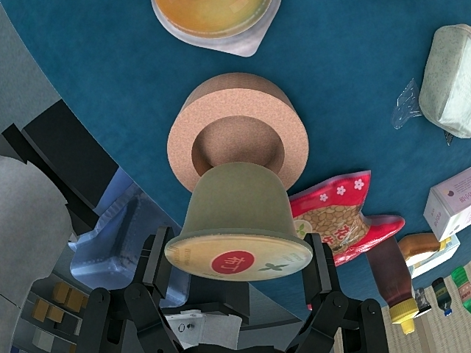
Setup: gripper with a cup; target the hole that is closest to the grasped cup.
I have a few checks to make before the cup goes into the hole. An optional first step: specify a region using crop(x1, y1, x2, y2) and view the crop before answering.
crop(90, 73, 370, 353)
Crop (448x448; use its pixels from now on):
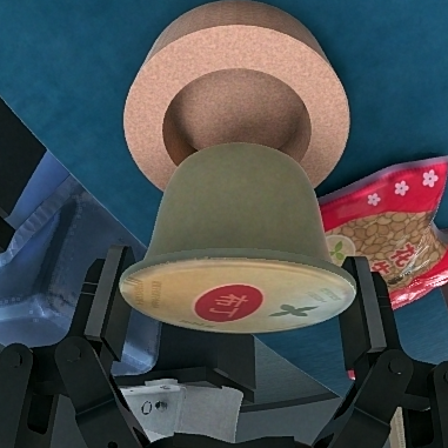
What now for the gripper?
Swing the cup's rear end 10° toward the viewer, pivoting on its leading end. Shift the cup 1.0 mm to the left and 10.6 mm toward the viewer. Then guide it straight in.
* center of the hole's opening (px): (236, 137)
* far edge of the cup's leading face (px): (240, 220)
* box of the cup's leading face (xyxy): [173, 139, 306, 220]
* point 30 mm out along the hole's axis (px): (237, 185)
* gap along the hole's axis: 19.1 mm
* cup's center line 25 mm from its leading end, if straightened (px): (241, 234)
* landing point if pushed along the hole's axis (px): (239, 156)
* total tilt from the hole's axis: 10°
